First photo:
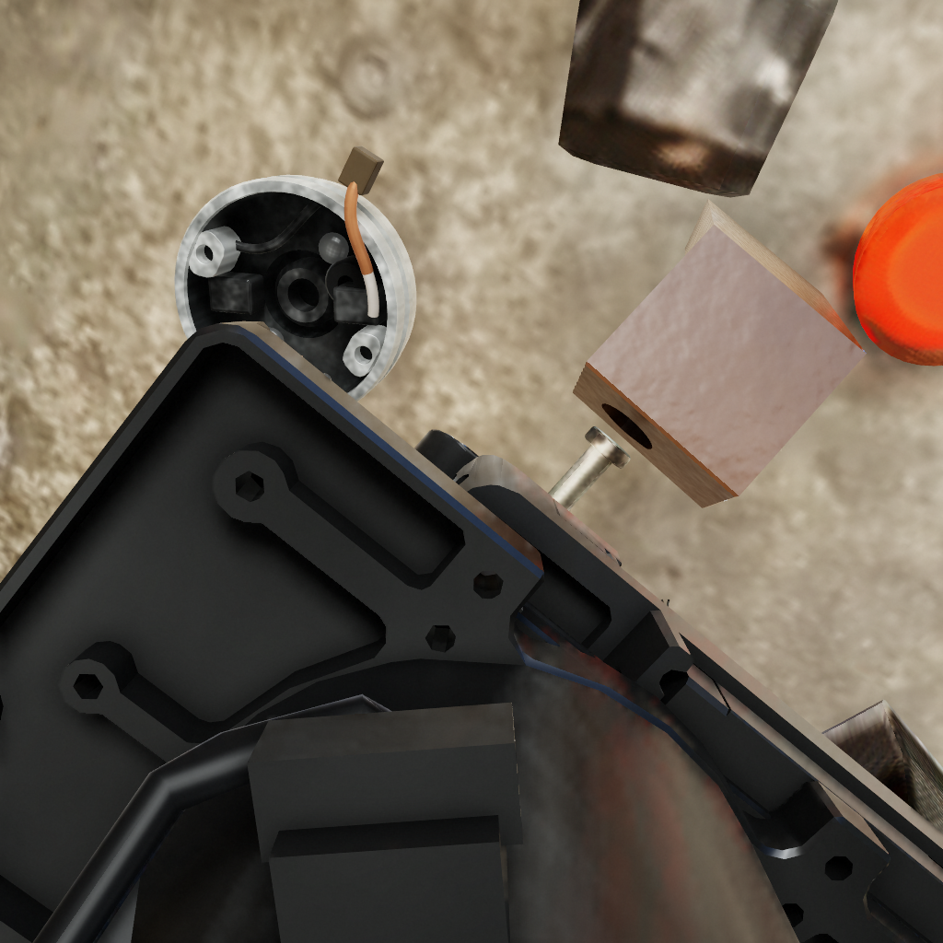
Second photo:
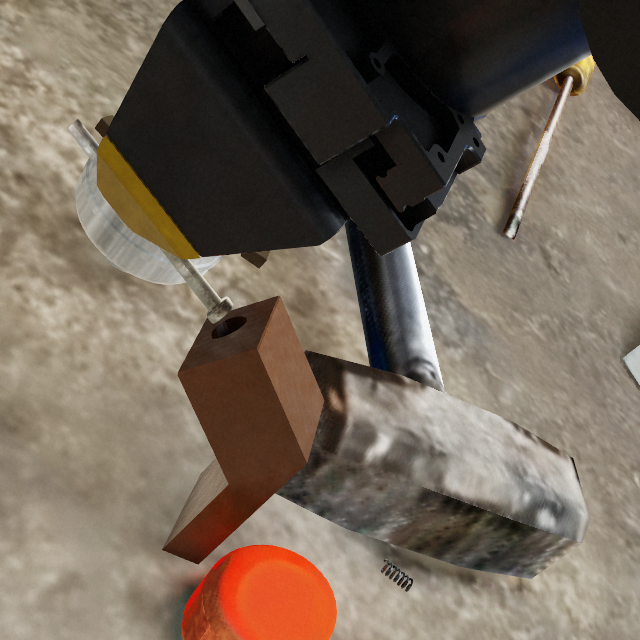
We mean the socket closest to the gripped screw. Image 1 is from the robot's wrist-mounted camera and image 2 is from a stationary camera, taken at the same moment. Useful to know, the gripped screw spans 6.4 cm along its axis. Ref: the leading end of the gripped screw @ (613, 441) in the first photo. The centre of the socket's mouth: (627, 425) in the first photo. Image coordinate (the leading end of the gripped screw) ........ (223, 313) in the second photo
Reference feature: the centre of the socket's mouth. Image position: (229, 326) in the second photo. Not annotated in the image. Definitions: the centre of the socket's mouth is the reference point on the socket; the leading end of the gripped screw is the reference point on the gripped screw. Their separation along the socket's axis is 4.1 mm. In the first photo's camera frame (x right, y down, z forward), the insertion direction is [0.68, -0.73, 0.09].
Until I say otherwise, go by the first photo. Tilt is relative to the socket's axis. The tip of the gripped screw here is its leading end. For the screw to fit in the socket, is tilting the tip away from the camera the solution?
Yes

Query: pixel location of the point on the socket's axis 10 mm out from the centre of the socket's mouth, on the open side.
(592, 463)

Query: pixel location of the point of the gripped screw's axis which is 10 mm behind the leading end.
(577, 480)

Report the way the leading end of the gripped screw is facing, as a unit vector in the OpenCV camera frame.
[0.65, -0.74, -0.17]

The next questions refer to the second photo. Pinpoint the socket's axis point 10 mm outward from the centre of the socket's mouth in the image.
(214, 294)

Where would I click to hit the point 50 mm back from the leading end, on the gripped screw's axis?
(107, 166)

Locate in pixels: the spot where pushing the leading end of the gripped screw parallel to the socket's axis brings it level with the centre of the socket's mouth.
(229, 326)

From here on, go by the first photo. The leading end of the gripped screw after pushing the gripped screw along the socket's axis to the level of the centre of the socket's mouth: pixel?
(627, 425)

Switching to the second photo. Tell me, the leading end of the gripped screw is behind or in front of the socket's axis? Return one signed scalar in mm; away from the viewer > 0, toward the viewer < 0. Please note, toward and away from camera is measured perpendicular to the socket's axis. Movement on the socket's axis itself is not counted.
0

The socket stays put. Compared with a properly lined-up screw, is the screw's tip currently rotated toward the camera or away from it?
The tip is rotated 4.9° toward the camera.

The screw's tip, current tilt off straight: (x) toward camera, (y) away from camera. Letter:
x
